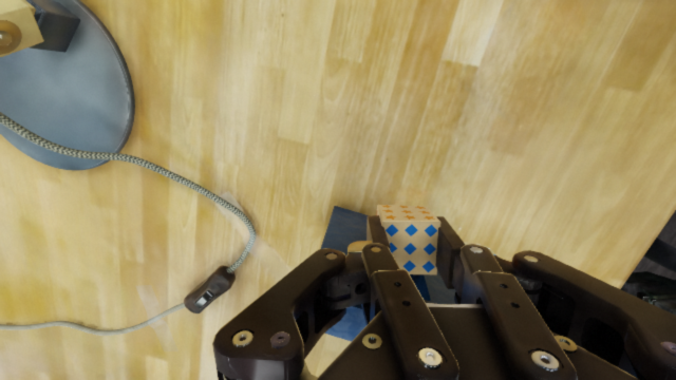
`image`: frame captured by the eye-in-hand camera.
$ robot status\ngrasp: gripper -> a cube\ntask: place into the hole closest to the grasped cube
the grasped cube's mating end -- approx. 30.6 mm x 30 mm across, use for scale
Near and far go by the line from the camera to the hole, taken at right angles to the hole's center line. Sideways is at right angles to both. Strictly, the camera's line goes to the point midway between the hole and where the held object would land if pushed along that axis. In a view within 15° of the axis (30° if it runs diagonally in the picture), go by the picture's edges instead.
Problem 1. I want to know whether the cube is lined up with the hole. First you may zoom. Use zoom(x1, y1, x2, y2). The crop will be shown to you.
zoom(320, 160, 510, 350)
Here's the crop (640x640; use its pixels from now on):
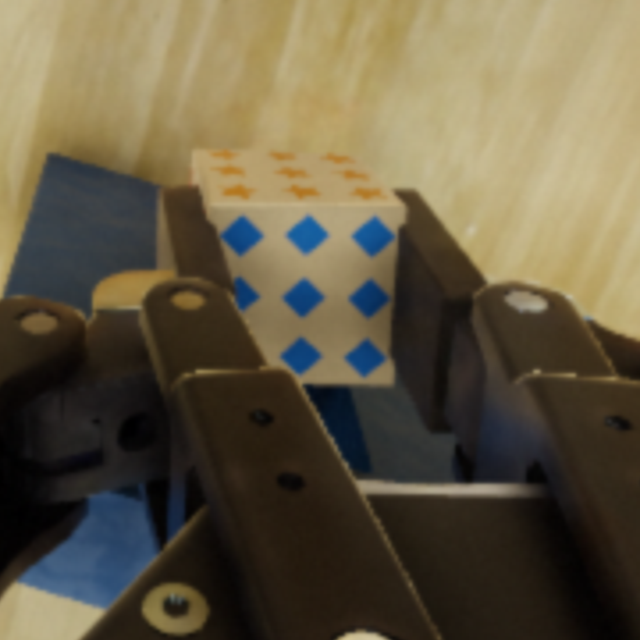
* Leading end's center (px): [279, 346]
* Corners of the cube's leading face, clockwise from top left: [183, 306], [346, 312], [393, 393], [201, 385]
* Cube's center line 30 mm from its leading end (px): [293, 177]
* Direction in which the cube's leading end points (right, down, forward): [-0.03, 0.98, 0.22]
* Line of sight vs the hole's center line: 58°
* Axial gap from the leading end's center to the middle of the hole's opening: 14.6 mm
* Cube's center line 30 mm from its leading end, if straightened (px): [343, 193]
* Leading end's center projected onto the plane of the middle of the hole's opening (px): [251, 413]
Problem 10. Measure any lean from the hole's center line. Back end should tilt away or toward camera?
toward
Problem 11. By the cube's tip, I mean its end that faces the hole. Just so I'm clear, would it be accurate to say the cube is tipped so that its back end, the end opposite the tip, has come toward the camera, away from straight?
No
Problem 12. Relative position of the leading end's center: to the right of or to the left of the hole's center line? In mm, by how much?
Left, 1.8 mm
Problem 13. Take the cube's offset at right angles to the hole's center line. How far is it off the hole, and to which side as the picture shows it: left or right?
1.8 mm to the left
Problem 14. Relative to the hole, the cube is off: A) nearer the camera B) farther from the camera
A
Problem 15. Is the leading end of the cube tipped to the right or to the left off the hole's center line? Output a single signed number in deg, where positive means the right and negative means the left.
16
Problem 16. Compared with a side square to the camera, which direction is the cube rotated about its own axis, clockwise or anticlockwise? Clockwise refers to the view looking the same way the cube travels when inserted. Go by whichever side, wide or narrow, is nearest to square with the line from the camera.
Anticlockwise
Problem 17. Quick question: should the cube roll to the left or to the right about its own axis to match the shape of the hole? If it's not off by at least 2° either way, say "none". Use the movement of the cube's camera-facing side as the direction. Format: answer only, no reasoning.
Left
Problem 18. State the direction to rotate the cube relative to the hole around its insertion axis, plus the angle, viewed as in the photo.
clockwise, 4°
